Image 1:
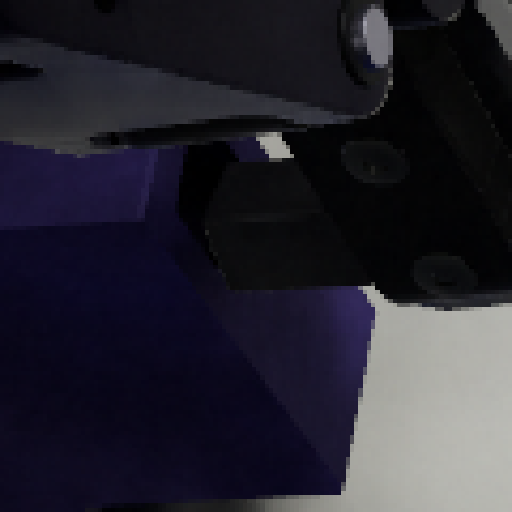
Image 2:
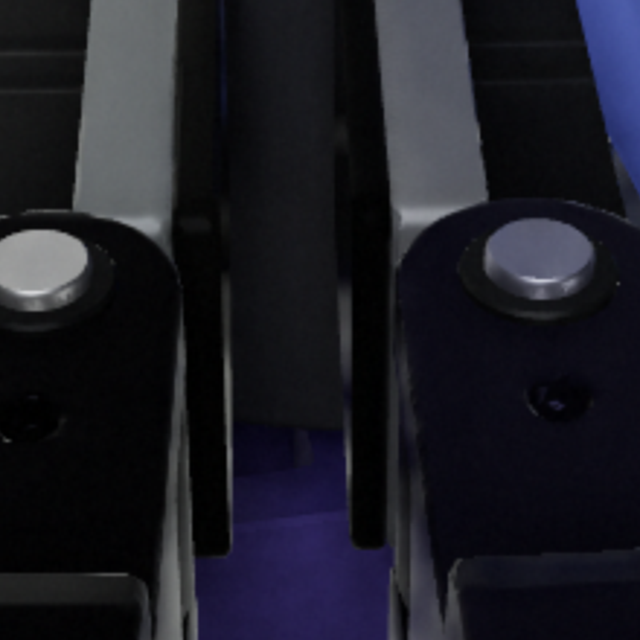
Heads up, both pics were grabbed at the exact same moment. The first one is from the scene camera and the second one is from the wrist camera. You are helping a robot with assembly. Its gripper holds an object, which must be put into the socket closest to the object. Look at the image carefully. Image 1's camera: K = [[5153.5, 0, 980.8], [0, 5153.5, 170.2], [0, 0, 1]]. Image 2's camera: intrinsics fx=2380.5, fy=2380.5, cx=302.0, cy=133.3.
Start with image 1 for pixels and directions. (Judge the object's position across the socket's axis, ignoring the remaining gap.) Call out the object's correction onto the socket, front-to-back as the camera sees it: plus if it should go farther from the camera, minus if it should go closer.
+3 mm

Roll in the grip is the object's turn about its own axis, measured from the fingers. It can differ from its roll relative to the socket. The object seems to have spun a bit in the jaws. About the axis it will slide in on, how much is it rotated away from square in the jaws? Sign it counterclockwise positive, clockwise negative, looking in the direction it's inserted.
-10.3°

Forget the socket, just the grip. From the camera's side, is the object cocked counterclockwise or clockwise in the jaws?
clockwise

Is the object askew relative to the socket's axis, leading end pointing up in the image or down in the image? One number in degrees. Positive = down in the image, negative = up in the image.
0.9

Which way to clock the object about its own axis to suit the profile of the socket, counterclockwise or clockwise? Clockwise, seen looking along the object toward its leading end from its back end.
counterclockwise
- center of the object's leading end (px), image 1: (226, 227)
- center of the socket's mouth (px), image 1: (208, 186)
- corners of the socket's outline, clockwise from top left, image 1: (196, 99), (242, 163), (219, 272), (173, 209)
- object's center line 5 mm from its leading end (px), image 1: (280, 223)
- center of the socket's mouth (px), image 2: (221, 431)
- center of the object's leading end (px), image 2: (296, 393)
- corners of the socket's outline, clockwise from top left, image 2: (129, 396), (290, 378), (318, 467), (148, 488)
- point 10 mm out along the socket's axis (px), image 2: (217, 307)
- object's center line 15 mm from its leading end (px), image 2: (291, 201)
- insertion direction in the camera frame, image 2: [0.01, 0.87, 0.49]
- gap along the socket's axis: 3 mm
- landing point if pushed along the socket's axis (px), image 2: (296, 430)
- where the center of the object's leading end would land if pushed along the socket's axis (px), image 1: (194, 229)
